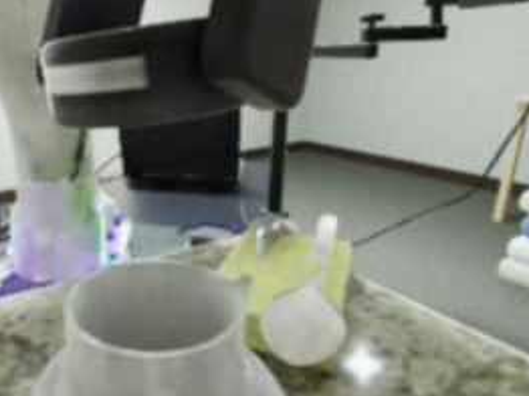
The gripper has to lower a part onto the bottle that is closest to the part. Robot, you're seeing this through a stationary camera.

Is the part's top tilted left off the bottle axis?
Yes
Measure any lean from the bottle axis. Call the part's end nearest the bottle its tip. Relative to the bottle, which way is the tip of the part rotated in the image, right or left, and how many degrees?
Right, 6 degrees
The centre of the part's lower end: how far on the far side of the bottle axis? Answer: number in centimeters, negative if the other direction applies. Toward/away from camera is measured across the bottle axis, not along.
1.92
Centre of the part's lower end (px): [154, 106]
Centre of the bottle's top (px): [153, 298]
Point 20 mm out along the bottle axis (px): [150, 190]
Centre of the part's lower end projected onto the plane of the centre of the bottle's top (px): [157, 252]
